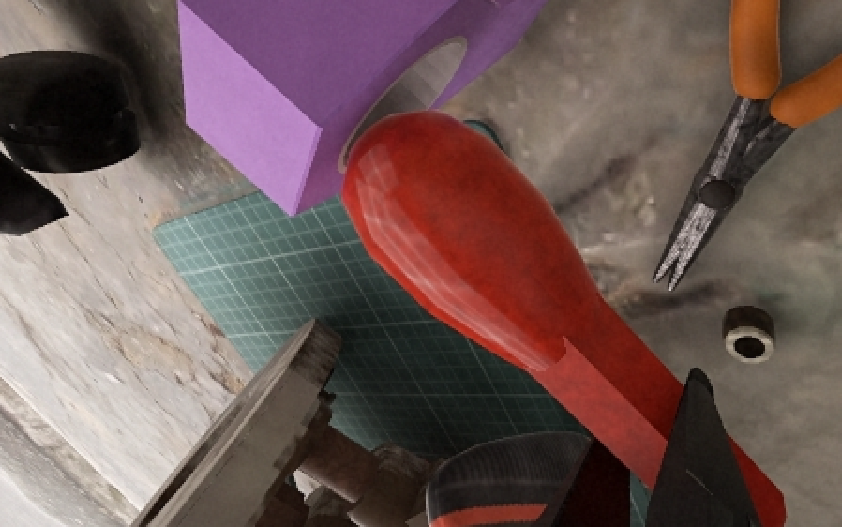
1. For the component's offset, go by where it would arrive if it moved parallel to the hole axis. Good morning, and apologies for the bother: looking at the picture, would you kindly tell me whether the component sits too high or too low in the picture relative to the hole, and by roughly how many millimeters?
Too low, by 10 mm

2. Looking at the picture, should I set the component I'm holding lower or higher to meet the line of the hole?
higher

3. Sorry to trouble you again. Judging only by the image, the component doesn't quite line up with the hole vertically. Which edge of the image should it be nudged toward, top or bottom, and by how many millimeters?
Top, 10 mm

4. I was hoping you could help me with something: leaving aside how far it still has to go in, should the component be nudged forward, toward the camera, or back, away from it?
back

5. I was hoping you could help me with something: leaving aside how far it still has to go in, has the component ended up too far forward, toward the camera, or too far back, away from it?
forward

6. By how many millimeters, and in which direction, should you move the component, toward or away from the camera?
11 mm away from the camera

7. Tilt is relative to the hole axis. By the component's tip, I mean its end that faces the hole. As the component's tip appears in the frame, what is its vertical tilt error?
Tip tilted up

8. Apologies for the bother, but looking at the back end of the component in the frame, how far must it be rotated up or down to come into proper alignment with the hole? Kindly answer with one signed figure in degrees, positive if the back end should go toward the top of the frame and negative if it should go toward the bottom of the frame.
+2.6°

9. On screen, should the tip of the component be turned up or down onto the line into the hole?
down

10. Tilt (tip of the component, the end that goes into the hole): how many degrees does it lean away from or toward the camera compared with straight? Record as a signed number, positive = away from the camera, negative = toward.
5.5°

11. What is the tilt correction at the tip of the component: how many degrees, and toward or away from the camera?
5.5° toward the camera
